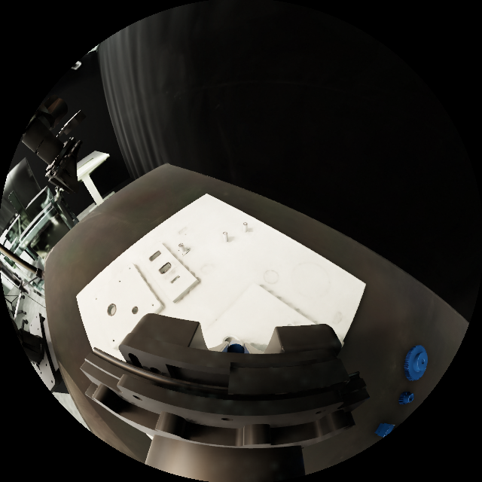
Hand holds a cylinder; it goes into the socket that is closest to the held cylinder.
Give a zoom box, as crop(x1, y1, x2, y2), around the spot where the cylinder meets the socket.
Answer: crop(180, 300, 280, 400)
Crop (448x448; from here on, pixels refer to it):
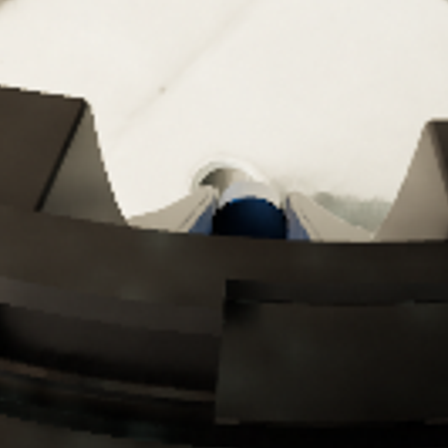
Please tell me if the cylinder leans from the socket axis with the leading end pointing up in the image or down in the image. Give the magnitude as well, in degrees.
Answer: 10° up
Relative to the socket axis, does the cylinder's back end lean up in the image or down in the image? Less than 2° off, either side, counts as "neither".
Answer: Down
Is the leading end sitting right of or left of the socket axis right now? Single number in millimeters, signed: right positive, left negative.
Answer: 7
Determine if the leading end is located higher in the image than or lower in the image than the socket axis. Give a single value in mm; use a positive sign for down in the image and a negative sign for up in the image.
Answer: 5
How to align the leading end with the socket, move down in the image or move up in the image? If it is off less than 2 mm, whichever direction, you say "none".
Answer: Up
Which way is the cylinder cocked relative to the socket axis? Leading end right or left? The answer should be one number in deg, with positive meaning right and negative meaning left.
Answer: -4
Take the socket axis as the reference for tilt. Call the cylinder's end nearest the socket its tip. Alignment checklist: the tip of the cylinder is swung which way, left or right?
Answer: left
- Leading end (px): [249, 208]
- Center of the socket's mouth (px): [223, 190]
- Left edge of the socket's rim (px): [190, 189]
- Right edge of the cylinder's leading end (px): [280, 208]
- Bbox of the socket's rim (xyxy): [190, 160, 256, 221]
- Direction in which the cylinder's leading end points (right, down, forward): [-0.03, 0.50, 0.87]
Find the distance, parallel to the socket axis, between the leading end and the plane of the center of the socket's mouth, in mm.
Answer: Unclear from nearly end-on: probably 0 to 11 mm. A side view would settle it.
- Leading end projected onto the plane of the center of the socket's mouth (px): [251, 210]
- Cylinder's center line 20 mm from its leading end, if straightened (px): [243, 202]
